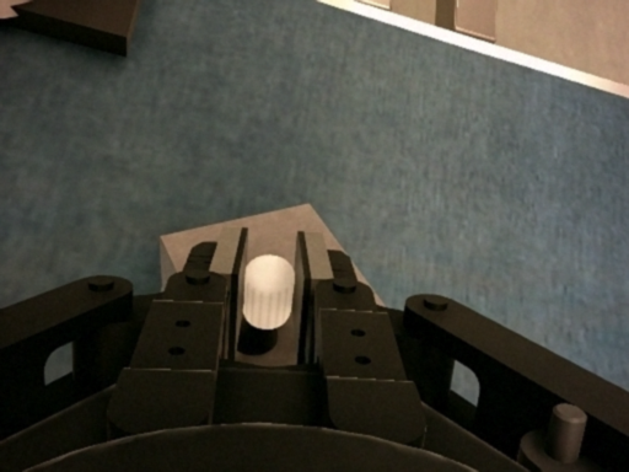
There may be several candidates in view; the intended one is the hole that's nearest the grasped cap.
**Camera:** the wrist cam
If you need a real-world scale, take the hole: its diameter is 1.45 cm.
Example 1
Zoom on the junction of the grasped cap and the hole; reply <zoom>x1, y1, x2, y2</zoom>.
<zoom>180, 210, 350, 380</zoom>
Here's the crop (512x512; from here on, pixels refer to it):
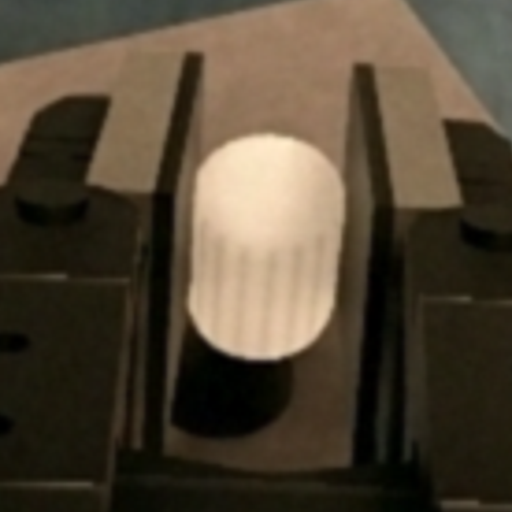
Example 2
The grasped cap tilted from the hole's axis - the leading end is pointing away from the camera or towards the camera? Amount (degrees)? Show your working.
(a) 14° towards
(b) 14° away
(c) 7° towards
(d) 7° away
If it were straight, the grasped cap would be seen about 43° from end-on
It's seen about 36° from end-on
Its tail end leans 43 - 36 = 7° towards the camera, so its leading end points away from the camera
=> d
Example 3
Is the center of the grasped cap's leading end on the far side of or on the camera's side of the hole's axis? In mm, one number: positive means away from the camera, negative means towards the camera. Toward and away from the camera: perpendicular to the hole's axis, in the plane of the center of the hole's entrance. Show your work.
Leading end at [259, 307], hole at [218, 378]
Gap along the axis ≈ 5.8 mm
Pushed straight in, it lands at [255, 347]
Its miss has a component of 33.0 px away from the camera
Scale that way ≈ 7.96 px/mm
Offset = 33.0 / 7.96 = 4.1 mm
=> 4.1
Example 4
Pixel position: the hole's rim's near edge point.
[213, 439]
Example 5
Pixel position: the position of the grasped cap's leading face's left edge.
[187, 302]
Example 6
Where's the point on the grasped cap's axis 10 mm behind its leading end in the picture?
[264, 242]
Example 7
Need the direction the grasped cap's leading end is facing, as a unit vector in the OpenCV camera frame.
[-0.10, 0.67, 0.73]
